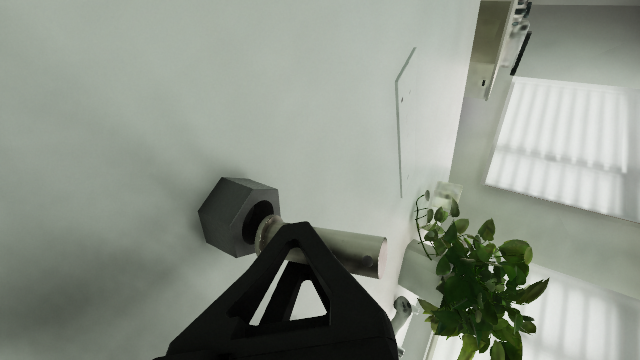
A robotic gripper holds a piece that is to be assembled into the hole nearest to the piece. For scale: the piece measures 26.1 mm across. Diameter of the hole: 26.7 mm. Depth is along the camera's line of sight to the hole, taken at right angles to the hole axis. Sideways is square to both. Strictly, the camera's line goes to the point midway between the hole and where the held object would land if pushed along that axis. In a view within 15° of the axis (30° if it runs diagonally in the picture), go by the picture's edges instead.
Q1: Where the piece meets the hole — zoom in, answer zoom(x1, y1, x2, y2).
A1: zoom(120, 90, 390, 360)
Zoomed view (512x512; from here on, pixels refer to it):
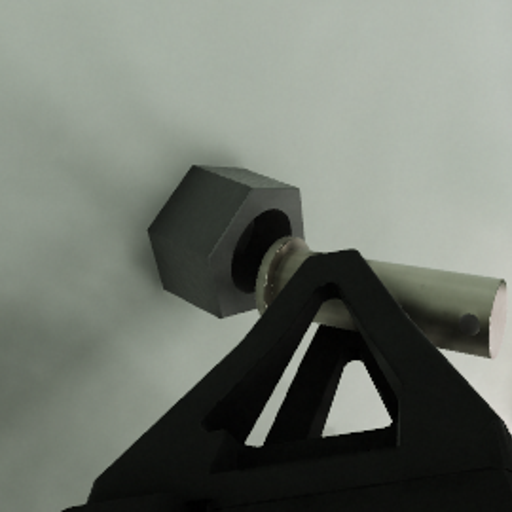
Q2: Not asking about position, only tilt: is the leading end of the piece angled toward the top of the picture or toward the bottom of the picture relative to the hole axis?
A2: down
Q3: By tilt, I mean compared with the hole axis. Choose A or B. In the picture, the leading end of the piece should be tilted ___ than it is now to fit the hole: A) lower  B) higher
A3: B
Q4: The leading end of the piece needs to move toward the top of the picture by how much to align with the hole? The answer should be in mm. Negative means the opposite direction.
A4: +6
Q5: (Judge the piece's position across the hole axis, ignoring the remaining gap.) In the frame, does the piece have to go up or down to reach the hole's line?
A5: It has to go up in the frame.
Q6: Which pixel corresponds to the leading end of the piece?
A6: (281, 280)
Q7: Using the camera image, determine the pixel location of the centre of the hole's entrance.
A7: (263, 251)
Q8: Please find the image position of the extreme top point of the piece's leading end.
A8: (293, 237)
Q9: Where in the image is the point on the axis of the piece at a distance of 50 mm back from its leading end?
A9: (445, 309)
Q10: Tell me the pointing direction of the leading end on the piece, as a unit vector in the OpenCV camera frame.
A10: [-0.91, -0.07, 0.41]
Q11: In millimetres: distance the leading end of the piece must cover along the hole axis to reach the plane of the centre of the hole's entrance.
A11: 10 mm
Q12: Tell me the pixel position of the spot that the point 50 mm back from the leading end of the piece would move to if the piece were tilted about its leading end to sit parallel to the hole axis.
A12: (435, 351)
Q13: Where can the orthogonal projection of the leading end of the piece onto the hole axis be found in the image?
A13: (290, 262)
